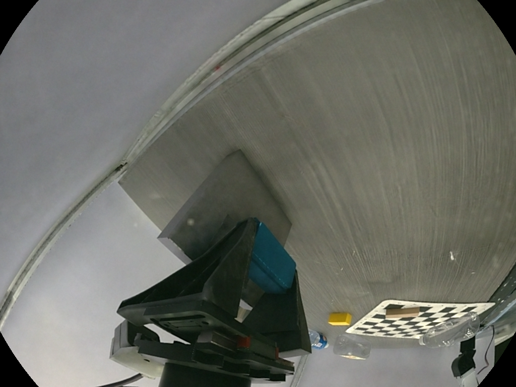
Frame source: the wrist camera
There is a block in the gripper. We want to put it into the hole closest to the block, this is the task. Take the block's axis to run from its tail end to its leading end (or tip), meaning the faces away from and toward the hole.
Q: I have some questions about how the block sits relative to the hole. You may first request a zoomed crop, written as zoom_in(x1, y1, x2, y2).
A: zoom_in(180, 200, 310, 330)
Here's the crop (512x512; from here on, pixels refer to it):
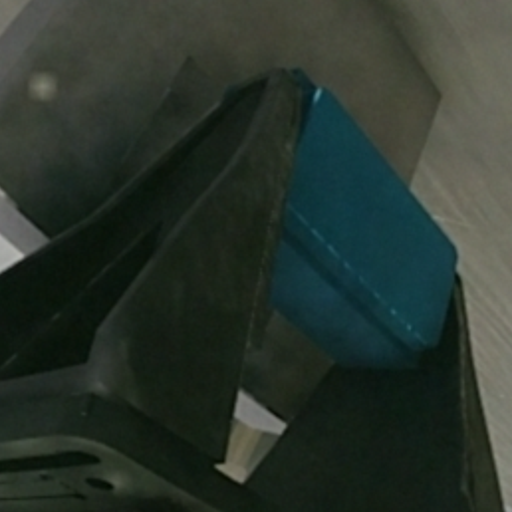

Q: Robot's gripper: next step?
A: Swing the block's tail end 5.0 degrees down in the image and 2.2 degrees closer to the camera, pivoting on its leading end. Shift the block 4.5 mm up in the image and 3.2 mm closer to the camera. Then push it straight in.
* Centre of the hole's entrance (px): (245, 217)
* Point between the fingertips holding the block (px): (326, 204)
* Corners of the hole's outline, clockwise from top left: (189, 53), (351, 236), (299, 358), (104, 186)
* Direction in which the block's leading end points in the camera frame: [-0.78, 0.28, 0.56]
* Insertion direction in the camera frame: [-0.76, 0.20, 0.62]
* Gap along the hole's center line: 9.9 mm
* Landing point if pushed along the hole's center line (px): (256, 237)
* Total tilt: 5.4 degrees
